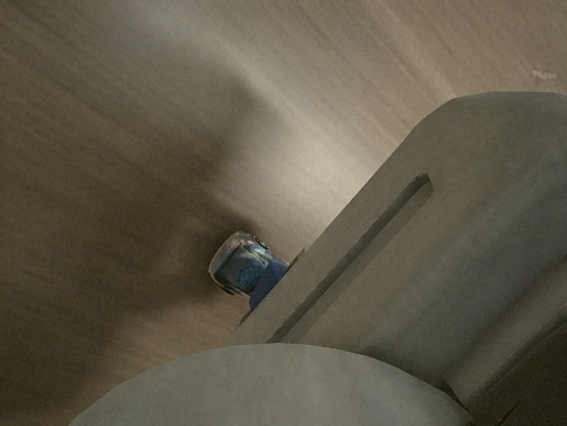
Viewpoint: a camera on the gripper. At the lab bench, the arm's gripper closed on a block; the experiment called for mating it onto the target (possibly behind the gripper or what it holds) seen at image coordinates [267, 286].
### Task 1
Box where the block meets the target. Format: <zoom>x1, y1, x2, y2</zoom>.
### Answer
<zoom>230, 240, 350, 360</zoom>
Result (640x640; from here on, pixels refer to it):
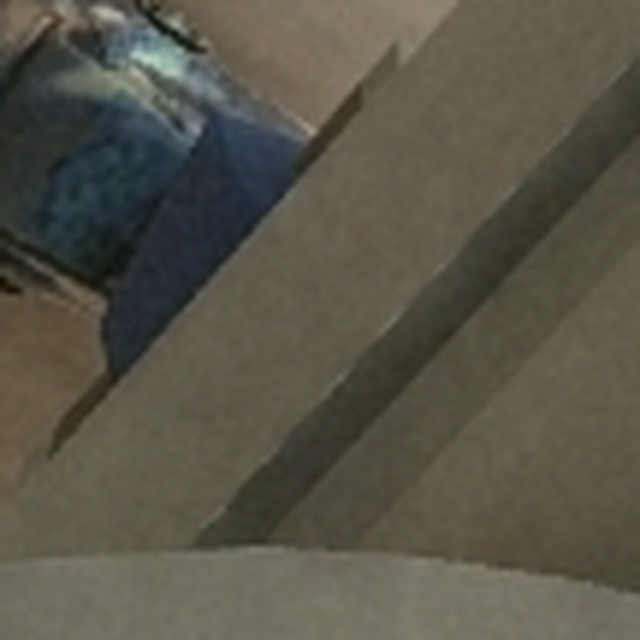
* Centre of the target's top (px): [196, 246]
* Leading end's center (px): [269, 257]
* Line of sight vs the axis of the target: 30 degrees
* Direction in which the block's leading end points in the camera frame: [-0.19, -0.33, 0.92]
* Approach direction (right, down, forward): [-0.31, -0.24, 0.92]
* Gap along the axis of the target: 12.1 mm
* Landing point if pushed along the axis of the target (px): [233, 206]
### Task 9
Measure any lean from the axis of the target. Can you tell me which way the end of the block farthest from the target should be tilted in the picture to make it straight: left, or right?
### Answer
Right
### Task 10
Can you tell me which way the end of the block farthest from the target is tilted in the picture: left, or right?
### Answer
Left
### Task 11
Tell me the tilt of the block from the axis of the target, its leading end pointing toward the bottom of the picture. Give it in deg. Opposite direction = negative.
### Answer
-5
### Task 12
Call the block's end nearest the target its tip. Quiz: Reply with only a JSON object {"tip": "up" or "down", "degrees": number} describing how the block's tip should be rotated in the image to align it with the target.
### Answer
{"tip": "down", "degrees": 5}
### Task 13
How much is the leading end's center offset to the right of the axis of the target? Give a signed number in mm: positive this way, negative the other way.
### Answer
+3.9
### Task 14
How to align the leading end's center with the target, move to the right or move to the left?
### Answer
Left
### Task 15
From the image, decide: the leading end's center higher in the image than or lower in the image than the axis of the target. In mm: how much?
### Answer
Higher, 3.8 mm
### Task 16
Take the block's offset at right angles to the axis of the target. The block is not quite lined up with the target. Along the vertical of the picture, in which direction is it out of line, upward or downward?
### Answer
Upward
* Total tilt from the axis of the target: 9 degrees
